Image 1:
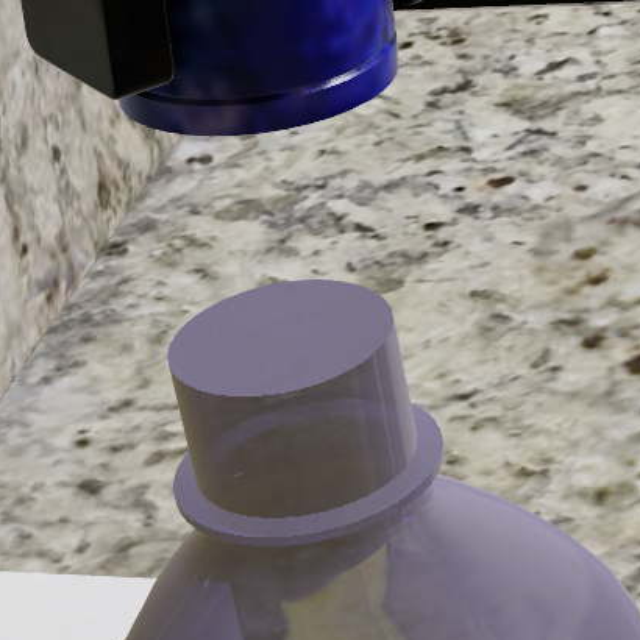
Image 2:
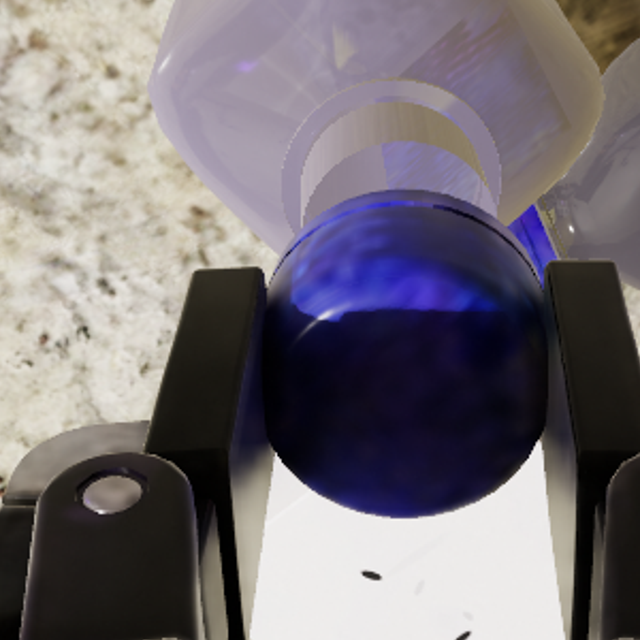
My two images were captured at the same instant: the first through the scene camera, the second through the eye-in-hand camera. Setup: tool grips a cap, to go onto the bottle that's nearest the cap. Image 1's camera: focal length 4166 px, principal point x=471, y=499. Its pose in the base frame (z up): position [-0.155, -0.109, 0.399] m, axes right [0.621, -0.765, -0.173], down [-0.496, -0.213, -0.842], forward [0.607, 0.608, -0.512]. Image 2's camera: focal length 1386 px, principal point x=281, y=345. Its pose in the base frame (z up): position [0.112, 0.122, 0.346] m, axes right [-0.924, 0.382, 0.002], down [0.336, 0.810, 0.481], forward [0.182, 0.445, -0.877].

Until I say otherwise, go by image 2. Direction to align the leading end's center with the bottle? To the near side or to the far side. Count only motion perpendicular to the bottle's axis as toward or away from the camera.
far side
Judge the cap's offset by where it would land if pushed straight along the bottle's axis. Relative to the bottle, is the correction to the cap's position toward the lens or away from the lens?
Away from the lens
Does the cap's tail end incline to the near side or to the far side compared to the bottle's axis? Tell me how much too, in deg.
far side, 1 deg
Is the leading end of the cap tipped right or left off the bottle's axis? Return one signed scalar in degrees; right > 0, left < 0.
5
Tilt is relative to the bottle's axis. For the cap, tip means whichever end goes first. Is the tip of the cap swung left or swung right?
It's swung right.
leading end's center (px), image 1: x=258, y=80
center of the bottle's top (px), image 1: x=279, y=336
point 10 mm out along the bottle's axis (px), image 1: x=262, y=258
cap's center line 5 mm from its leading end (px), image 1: x=252, y=37
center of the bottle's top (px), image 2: x=399, y=234
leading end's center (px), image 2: x=403, y=316
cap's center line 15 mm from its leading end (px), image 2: x=401, y=388
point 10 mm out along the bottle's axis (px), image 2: x=405, y=266
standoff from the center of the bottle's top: 33.1 mm
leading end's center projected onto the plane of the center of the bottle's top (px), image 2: x=383, y=199
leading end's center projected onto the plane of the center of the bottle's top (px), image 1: x=317, y=344
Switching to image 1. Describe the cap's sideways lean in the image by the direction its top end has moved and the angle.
Right, 4°
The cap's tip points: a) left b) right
a
